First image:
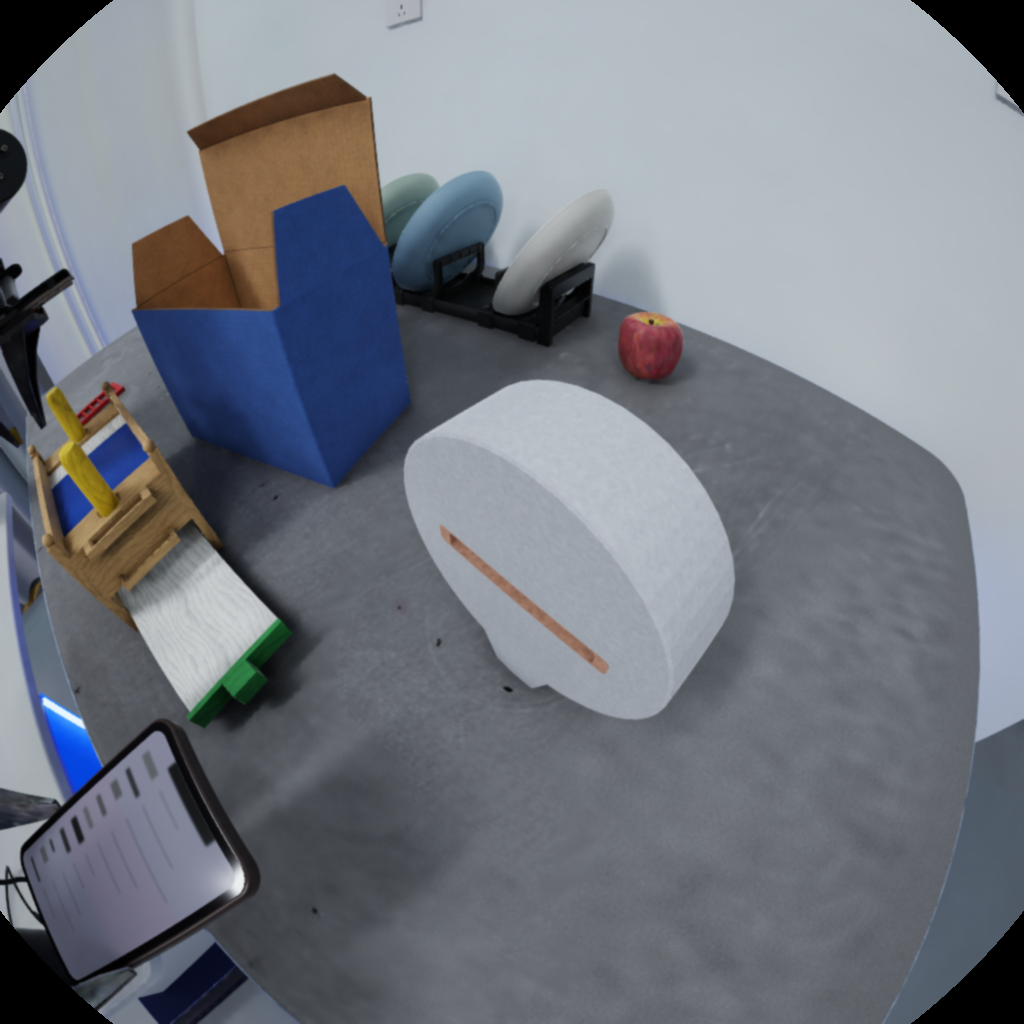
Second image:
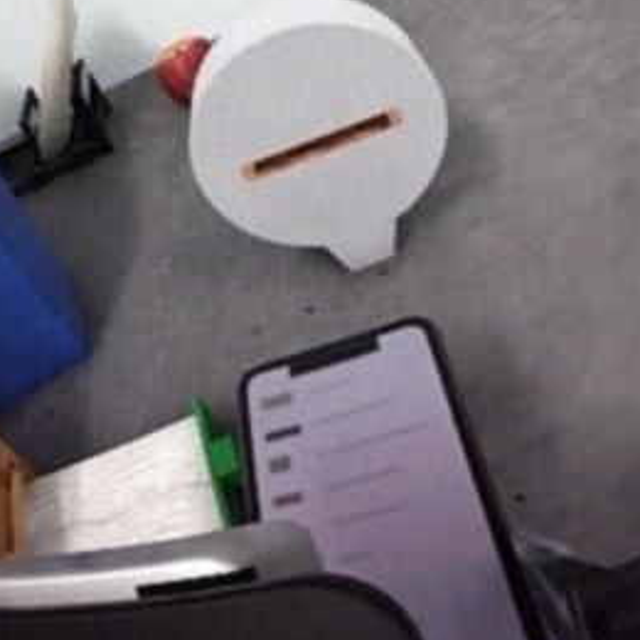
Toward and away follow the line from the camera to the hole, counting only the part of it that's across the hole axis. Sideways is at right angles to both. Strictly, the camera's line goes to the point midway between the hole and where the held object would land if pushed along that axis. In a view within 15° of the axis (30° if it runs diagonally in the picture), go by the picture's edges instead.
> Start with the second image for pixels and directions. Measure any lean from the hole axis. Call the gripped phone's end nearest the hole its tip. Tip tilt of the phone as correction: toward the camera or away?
As correction, the tip should be tilted 5.4° away from the camera.
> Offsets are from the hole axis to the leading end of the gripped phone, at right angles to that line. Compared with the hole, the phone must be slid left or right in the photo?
Right
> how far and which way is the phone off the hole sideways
15.2 mm left
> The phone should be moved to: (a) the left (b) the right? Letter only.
b
